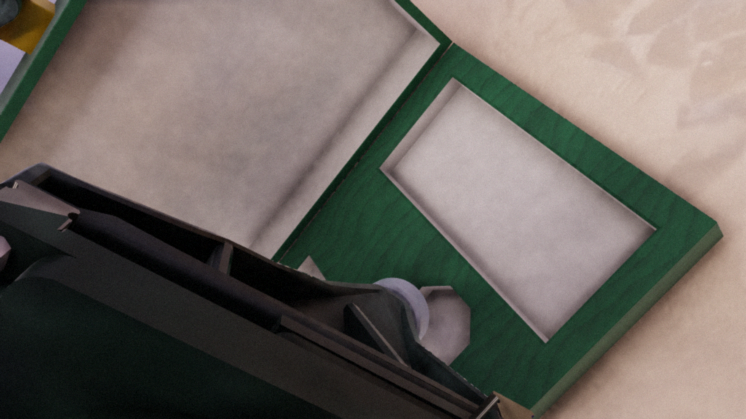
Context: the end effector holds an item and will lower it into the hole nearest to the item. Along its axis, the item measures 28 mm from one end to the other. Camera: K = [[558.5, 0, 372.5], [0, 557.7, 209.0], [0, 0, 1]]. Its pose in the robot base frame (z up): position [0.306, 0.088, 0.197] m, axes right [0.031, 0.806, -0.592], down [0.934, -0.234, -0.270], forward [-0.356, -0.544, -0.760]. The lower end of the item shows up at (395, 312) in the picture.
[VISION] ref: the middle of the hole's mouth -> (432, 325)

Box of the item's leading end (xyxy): [362, 277, 430, 348]
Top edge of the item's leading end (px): (399, 277)
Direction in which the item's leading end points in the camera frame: [0.37, -0.07, 0.93]
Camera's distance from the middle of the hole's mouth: 20.9 cm
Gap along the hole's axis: 12 mm
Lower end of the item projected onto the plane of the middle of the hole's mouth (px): (412, 316)

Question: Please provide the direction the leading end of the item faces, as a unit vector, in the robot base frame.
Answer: [-0.38, -0.19, -0.91]

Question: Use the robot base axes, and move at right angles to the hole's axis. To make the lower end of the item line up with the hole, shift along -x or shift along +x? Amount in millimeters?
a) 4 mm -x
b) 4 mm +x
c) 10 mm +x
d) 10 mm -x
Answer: b

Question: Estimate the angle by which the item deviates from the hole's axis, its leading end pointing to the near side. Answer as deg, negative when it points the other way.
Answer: -18

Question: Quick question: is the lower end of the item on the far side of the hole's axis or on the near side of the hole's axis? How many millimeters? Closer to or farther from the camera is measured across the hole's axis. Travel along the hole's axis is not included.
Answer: 9 mm to the far side

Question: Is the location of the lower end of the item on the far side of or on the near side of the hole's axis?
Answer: Far side

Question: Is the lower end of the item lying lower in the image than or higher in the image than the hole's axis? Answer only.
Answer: Higher

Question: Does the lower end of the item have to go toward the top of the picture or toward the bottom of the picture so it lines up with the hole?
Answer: Down

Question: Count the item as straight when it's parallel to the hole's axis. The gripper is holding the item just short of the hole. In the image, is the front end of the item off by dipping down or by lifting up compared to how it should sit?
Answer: up

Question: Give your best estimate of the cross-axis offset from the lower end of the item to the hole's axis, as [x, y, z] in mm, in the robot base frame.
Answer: [4.2, 8.5, 0.0]
